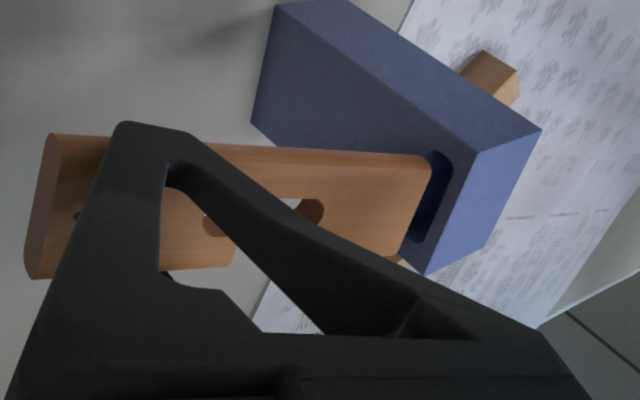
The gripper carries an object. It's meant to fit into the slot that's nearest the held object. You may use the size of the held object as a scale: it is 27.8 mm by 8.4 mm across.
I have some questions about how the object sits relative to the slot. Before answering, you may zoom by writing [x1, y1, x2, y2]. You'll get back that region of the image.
[160, 20, 540, 400]
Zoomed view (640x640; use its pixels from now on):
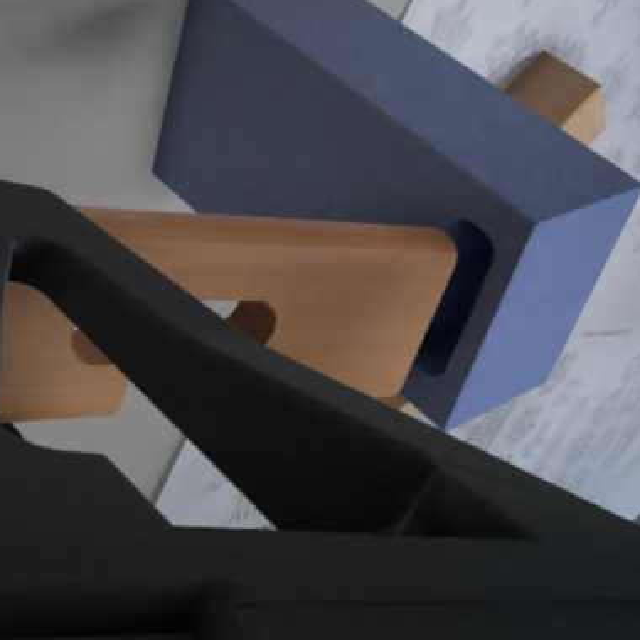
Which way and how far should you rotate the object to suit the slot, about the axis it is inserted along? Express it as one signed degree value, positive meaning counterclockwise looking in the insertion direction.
-6°
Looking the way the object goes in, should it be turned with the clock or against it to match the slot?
With it
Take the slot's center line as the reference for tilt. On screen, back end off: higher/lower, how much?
Higher, 14°
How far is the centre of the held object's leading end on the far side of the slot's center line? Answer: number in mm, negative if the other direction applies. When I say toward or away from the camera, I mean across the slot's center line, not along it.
0
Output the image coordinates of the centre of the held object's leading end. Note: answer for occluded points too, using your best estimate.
[410, 313]
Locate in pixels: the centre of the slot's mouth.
[447, 300]
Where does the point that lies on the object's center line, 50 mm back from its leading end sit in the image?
[137, 315]
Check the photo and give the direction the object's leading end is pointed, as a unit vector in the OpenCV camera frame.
[0.76, 0.00, 0.65]
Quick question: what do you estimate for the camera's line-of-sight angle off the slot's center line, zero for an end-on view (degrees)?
43°
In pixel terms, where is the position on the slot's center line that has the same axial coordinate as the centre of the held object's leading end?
[409, 315]
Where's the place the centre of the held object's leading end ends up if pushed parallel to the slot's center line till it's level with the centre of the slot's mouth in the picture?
[447, 299]
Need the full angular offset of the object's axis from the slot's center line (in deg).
15°
